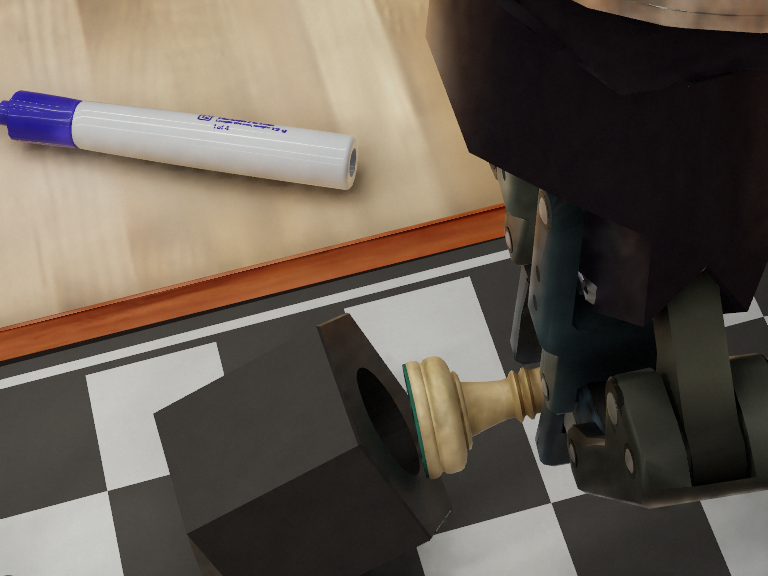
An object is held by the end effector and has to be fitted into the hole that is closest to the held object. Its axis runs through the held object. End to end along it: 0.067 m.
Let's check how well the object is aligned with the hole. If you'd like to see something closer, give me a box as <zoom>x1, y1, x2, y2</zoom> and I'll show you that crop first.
<zoom>250, 276, 550, 576</zoom>
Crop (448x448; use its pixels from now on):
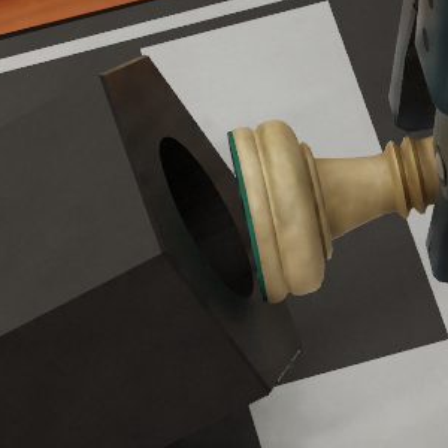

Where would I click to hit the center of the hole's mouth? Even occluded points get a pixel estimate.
[207, 215]

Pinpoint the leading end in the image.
[243, 218]

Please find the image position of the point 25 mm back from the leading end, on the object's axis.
[400, 182]

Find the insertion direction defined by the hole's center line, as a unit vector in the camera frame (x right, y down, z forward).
[-0.86, 0.46, 0.21]

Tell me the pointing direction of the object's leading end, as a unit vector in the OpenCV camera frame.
[-0.97, 0.23, 0.00]

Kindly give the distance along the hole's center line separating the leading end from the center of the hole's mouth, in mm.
5.7 mm

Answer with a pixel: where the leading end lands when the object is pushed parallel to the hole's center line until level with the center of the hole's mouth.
[212, 234]

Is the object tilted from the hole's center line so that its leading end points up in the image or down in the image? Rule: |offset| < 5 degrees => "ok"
Up

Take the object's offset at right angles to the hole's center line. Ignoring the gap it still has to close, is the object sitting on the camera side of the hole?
Yes

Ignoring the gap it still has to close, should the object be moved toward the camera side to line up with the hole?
No

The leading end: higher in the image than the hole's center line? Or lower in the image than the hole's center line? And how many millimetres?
Lower, 3.0 mm

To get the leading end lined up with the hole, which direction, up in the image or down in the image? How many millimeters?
Up, 3.0 mm

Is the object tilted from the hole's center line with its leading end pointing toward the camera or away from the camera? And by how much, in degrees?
Toward, 13.2 degrees

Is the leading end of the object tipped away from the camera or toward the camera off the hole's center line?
Toward
